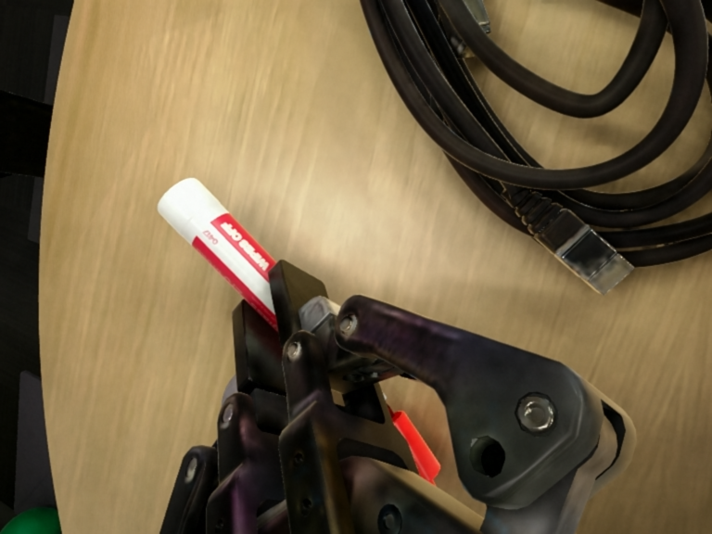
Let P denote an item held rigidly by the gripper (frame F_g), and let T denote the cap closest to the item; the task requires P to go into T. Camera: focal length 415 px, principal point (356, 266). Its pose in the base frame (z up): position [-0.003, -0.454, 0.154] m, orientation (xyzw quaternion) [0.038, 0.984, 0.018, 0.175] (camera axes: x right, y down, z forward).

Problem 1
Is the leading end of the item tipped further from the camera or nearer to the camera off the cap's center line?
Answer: Further
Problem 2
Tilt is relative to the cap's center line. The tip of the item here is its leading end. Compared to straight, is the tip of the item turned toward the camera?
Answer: No
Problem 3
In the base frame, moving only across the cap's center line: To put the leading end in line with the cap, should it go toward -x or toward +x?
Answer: +x
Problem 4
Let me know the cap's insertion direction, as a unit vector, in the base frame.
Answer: [-0.47, 0.88, 0.00]
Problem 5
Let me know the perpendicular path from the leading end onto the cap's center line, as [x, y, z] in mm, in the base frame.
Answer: [3.0, 1.6, 0.0]
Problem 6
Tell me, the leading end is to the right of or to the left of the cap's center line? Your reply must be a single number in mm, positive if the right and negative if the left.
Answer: 3.1
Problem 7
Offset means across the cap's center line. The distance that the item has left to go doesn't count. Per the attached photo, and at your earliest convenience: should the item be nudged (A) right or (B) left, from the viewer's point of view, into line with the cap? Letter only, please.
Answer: B
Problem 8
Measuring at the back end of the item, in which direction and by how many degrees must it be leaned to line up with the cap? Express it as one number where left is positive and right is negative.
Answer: -14°
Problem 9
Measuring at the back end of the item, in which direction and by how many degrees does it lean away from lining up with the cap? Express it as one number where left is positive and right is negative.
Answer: +14°
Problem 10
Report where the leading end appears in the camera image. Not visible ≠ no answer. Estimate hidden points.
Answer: (392, 416)
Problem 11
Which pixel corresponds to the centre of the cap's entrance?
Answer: (386, 422)
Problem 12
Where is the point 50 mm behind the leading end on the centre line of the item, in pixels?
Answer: (297, 319)
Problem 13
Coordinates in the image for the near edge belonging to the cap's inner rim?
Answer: (388, 425)
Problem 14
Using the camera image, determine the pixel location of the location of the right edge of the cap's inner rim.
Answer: (401, 412)
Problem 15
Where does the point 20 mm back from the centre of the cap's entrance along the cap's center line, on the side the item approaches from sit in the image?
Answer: (358, 374)
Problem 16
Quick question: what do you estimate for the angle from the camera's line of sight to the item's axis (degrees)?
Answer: 71°
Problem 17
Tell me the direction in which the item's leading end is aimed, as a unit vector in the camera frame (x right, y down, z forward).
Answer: [0.70, 0.72, 0.03]
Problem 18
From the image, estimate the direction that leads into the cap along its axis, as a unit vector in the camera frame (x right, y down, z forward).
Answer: [0.51, 0.85, -0.14]
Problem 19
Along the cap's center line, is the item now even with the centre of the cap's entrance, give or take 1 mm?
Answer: Yes
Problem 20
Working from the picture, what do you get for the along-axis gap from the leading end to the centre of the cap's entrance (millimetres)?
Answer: 0.8 mm
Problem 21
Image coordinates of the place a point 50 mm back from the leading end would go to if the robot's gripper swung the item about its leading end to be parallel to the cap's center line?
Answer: (324, 300)
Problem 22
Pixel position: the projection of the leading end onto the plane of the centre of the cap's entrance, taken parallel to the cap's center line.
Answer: (393, 418)
